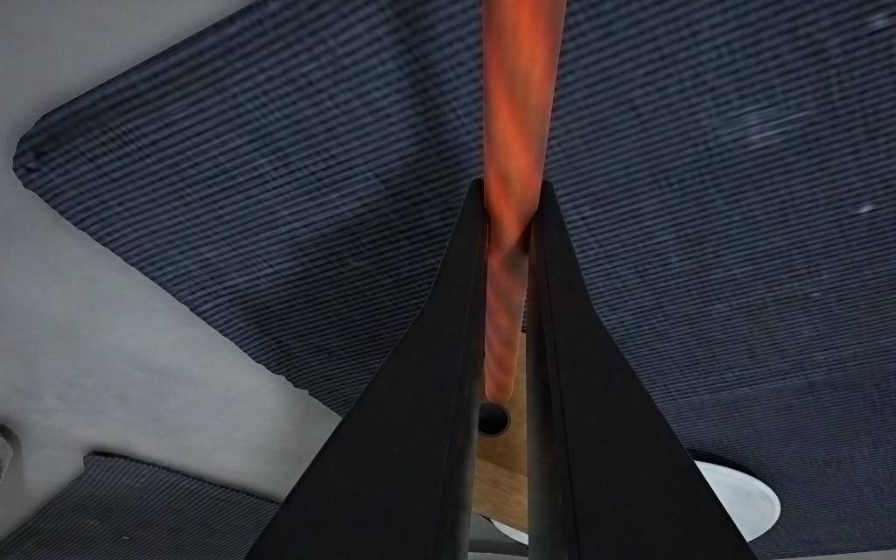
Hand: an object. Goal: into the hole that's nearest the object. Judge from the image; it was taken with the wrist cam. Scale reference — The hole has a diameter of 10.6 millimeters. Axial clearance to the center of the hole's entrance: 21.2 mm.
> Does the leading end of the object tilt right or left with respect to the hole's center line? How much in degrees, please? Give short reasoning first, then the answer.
Leading end at [498, 390]
50 mm back along its center line: [501, 344]
If it were straight, that would be at [500, 295]
The difference has a component of 1.5 px right
At about 4.06 px/mm, that's 1.5 / 4.06 = 0.4 mm
Its rear end leans asin(0.4 / 50) = 0° that way
Final answer: 0°
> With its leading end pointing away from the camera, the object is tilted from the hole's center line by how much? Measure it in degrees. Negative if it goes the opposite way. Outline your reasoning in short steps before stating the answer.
Leading end at [498, 390]
50 mm back along its center line: [501, 344]
If it were straight, that would be at [500, 295]
The difference has a component of 44.8 px towards the camera
At about 3.38 px/mm, that's 44.8 / 3.38 = 13.3 mm
Its rear end leans asin(13.3 / 50) = 15° that way, so its leading end points away from the camera
Final answer: 15
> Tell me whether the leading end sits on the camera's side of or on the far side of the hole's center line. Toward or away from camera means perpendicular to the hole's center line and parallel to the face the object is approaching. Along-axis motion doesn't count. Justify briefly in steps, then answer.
Leading end at [498, 390], hole at [491, 419]
Gap along the axis ≈ 21.2 mm
Pushed straight in, it lands at [498, 422]
Its miss has a component of 2.3 px towards the camera
Scale that way ≈ 2.81 px/mm
Offset = 2.3 / 2.81 = 0.8 mm
Final answer: Camera's side
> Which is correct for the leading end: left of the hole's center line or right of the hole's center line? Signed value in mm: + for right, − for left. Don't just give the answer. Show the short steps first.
Leading end at [498, 390], hole at [491, 419]
Gap along the axis ≈ 21.2 mm
Pushed straight in, it lands at [498, 422]
Its miss has a component of 6.7 px right
Scale that way ≈ 3.08 px/mm
Offset = 6.7 / 3.08 = 2.2 mm
Final answer: 2.2
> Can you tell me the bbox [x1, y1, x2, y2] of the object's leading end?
[485, 377, 512, 404]
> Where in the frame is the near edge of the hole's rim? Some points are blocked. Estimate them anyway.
[491, 434]
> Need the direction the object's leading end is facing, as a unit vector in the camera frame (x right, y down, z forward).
[0.05, 0.36, 0.93]
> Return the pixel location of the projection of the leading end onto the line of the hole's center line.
[491, 388]
